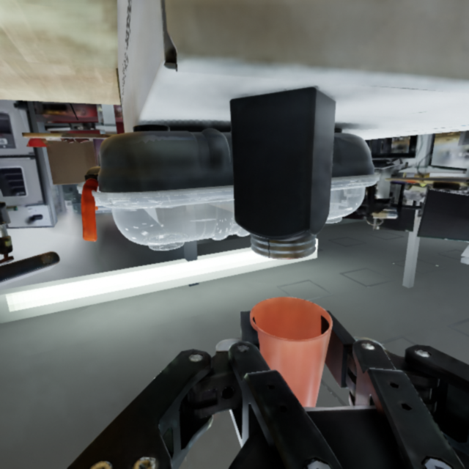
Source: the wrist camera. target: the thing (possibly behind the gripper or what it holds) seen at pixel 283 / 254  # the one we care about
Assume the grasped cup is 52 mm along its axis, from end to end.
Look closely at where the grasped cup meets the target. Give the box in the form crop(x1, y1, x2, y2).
crop(190, 220, 410, 440)
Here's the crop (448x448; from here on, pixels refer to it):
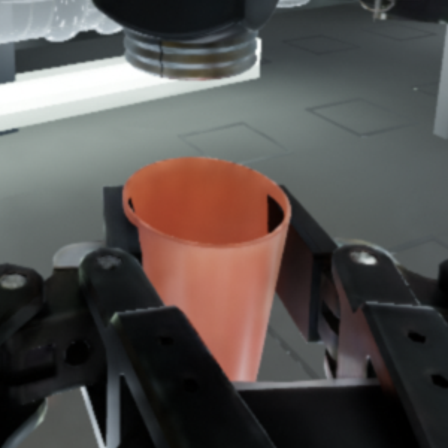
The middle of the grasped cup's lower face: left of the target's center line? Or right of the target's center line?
Right
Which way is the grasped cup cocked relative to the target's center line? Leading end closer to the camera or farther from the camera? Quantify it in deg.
Closer, 0.3°
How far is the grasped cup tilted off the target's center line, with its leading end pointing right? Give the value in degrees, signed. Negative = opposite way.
0.9
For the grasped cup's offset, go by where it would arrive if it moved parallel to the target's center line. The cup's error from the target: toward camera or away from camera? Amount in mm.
Toward camera, 2.0 mm.
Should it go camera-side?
No.
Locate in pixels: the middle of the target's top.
(190, 70)
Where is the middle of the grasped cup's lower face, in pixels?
(204, 194)
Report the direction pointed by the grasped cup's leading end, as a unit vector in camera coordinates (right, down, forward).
[-0.01, -0.97, -0.25]
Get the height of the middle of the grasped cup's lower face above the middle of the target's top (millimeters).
31.2 mm
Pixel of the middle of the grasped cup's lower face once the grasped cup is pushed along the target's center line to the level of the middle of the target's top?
(207, 73)
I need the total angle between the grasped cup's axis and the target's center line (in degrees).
0.9°
